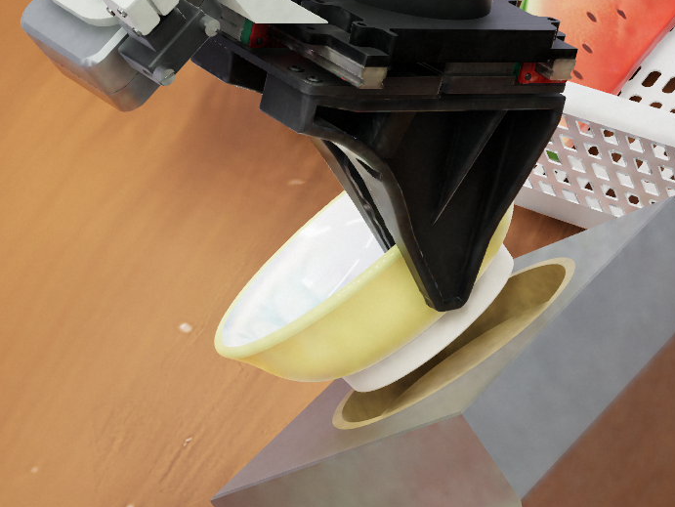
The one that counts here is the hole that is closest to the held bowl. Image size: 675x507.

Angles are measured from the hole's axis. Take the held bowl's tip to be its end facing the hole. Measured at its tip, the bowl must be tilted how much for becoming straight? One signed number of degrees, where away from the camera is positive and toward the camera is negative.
-2.7°

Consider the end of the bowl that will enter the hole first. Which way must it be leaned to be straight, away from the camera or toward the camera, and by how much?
Toward the camera, 2.7°

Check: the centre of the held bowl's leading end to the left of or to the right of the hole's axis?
left

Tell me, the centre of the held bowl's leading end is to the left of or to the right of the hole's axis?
left

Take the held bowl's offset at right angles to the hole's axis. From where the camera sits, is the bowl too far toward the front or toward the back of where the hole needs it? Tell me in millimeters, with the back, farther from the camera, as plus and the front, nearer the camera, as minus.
+4 mm

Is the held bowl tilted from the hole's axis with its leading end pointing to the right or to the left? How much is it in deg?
5.5 degrees right

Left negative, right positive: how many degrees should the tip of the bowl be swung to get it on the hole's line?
-5.5°

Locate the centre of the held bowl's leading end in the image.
(433, 323)

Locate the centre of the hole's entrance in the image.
(452, 342)

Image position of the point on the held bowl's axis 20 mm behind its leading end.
(395, 278)

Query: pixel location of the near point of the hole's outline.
(469, 366)

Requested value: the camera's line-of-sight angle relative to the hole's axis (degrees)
77.7

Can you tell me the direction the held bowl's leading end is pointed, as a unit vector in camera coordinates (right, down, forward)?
[0.63, 0.75, 0.21]

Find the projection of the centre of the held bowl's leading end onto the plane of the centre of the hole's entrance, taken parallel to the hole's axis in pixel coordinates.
(446, 343)

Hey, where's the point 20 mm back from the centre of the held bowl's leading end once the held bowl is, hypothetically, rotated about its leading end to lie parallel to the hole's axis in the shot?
(400, 274)

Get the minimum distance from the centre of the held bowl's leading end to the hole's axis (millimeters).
4
